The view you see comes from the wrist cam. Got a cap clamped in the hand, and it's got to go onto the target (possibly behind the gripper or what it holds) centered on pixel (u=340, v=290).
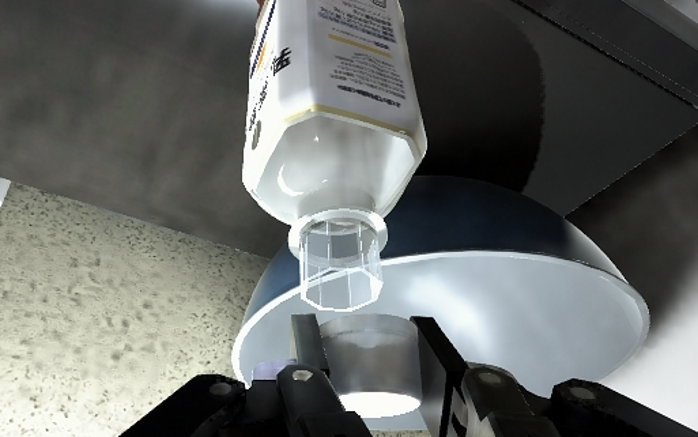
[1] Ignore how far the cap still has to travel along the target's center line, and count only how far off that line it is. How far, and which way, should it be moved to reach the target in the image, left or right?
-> 6.0 mm left

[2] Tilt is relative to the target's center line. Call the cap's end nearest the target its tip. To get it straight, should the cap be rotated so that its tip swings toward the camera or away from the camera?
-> Away from the camera

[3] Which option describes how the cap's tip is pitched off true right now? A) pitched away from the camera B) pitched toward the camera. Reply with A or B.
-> B

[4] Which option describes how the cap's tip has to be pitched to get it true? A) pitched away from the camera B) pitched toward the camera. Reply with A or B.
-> A

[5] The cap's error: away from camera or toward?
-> Away from the camera.

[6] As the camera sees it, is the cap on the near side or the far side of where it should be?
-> the far side

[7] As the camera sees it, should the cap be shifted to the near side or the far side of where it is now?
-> the near side
